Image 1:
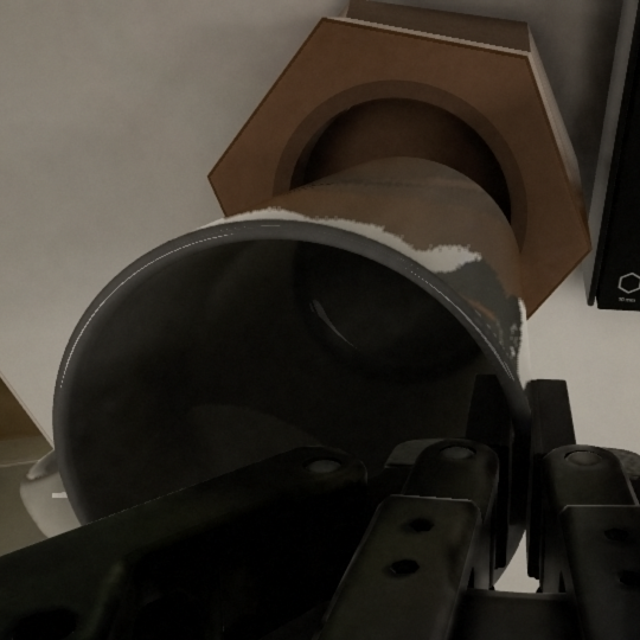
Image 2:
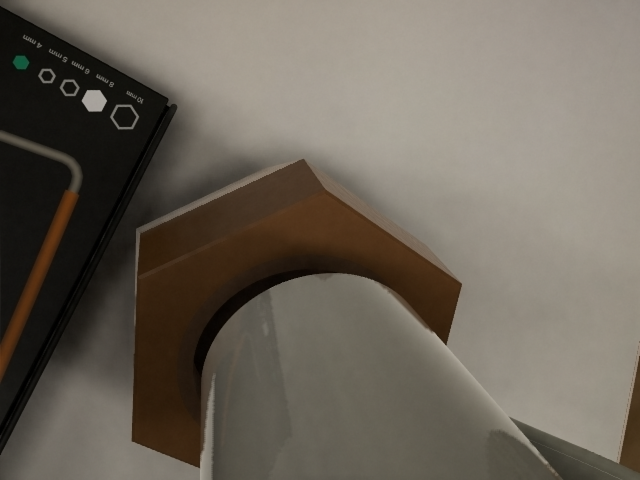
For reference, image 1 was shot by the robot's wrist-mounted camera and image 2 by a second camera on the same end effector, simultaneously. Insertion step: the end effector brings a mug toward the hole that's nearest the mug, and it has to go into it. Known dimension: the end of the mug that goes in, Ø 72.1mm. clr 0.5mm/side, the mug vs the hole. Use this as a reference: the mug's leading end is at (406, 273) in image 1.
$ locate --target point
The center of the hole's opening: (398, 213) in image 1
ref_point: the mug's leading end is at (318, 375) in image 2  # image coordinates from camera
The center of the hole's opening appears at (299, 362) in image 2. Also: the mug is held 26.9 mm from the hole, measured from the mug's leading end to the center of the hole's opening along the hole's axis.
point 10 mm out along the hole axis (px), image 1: (393, 219)
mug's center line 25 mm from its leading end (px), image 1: (391, 296)
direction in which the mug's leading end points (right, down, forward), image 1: [0.07, -0.33, 0.94]
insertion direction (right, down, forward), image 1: [0.07, -0.33, 0.94]
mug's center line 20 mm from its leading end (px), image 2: (334, 419)
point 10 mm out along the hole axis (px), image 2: (305, 379)
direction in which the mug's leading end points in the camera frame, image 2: [-0.23, -0.41, 0.88]
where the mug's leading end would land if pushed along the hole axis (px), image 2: (300, 327)
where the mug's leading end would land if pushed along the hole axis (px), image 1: (418, 251)

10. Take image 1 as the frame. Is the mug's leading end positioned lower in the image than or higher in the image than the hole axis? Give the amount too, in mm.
12.8 mm lower

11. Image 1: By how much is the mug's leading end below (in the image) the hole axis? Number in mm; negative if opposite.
12.8

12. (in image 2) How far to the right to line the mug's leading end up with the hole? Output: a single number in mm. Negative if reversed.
-4.4

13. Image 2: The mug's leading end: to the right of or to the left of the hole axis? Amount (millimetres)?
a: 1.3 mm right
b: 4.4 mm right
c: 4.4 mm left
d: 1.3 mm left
b

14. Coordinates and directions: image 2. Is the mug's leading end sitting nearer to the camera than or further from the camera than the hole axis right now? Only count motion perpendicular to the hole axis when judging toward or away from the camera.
nearer
